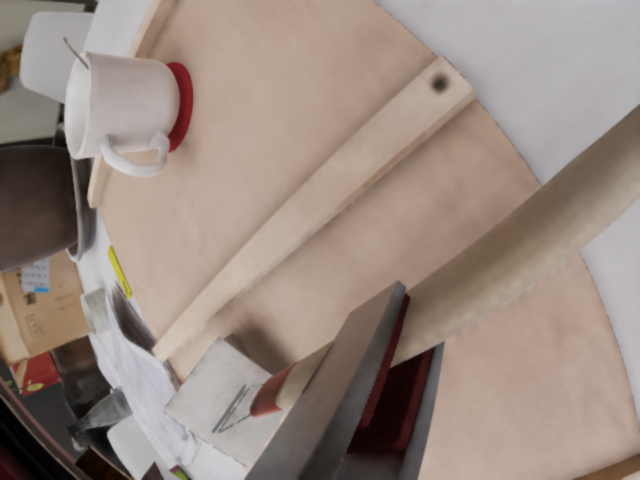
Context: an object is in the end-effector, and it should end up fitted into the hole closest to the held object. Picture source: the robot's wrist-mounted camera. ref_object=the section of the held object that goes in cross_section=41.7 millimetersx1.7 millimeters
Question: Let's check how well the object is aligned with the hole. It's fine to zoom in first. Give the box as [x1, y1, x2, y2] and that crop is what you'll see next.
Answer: [200, 340, 340, 480]
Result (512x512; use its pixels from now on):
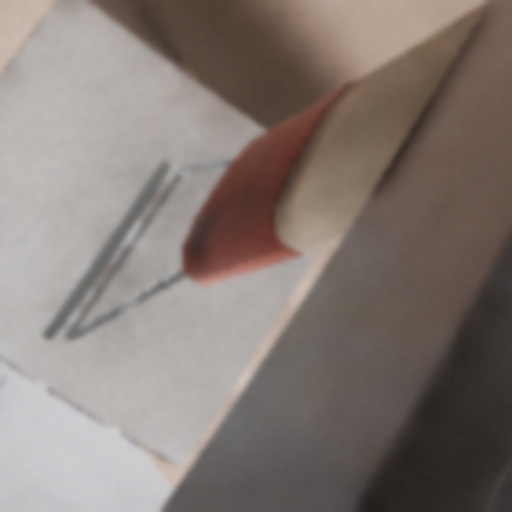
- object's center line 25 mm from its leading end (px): (174, 233)
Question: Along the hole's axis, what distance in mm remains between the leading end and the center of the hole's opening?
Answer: Unclear when looking along the axis: about 0 to 19 mm. A look from the side would help.
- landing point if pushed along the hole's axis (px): (117, 249)
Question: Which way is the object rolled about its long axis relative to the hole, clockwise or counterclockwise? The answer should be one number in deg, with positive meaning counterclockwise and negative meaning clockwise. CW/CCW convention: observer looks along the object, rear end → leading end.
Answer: -3
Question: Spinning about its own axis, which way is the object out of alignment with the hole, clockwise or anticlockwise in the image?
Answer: It's out clockwise.
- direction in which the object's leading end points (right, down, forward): [-0.54, 0.57, 0.62]
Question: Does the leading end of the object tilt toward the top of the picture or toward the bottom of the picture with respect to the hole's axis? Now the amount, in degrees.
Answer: 12° down
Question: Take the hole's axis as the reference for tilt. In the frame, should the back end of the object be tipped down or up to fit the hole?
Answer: down
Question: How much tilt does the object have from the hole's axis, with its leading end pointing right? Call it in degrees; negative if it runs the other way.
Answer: -9
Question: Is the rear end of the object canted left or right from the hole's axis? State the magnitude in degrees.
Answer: 9° right
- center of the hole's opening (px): (108, 250)
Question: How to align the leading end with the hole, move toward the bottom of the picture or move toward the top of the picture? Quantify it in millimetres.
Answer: 0.3 mm down
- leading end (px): (124, 252)
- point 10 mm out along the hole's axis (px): (117, 254)
